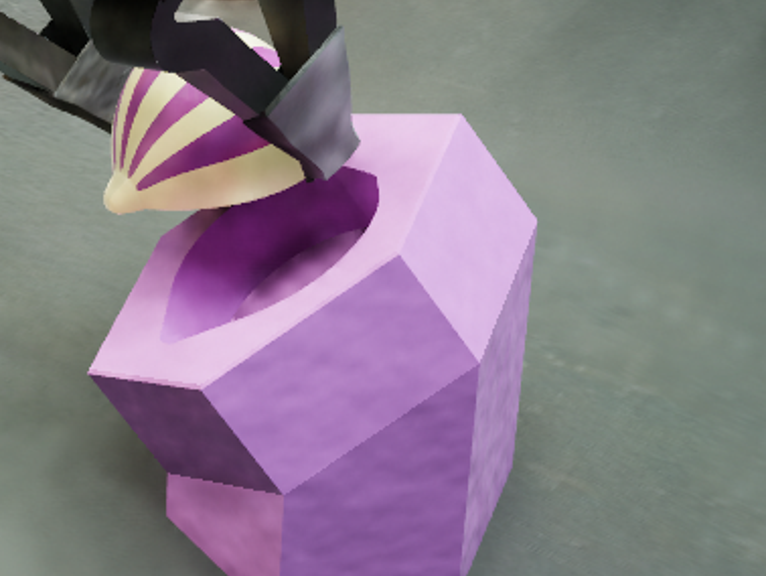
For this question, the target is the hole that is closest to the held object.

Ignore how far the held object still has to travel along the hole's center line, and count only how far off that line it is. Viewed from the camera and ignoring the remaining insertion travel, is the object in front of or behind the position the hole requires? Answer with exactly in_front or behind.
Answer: behind

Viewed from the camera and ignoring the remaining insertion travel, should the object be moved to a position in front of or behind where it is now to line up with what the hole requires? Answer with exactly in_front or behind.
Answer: in_front

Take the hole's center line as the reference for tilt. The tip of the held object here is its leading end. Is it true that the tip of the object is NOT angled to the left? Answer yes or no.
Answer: no
